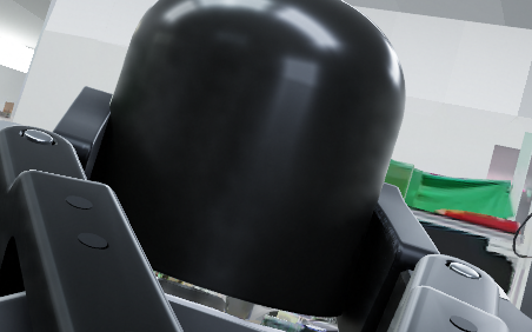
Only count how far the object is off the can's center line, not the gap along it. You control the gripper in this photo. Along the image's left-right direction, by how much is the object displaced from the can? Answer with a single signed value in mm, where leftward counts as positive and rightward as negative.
-2.7 mm
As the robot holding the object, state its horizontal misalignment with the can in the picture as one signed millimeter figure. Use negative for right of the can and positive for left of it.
-2.7 mm
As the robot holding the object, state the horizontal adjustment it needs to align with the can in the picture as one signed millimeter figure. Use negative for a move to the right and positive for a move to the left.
+2.7 mm
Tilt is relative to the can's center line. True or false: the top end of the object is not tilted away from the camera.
True
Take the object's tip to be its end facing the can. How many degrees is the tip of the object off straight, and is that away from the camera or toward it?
8°, away from the camera
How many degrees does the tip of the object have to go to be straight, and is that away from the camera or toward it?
8°, toward the camera
